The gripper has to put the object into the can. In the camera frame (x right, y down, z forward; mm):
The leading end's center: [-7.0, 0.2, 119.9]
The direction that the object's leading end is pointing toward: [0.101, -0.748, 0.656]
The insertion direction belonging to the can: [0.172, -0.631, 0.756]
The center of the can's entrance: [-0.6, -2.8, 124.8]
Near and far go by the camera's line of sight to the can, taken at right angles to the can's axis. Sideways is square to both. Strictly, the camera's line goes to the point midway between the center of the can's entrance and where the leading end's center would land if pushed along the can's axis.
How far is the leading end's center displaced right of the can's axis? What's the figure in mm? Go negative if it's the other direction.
-5.4
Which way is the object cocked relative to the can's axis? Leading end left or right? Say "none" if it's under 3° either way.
Left
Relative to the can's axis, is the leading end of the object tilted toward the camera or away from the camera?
Toward
